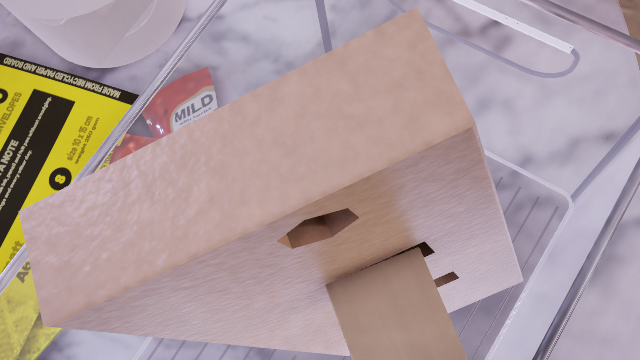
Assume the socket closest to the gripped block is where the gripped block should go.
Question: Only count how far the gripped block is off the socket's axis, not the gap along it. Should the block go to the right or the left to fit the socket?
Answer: It should go to the right.

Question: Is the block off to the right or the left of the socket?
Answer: It's off to the left.

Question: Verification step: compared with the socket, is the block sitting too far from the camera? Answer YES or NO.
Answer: NO
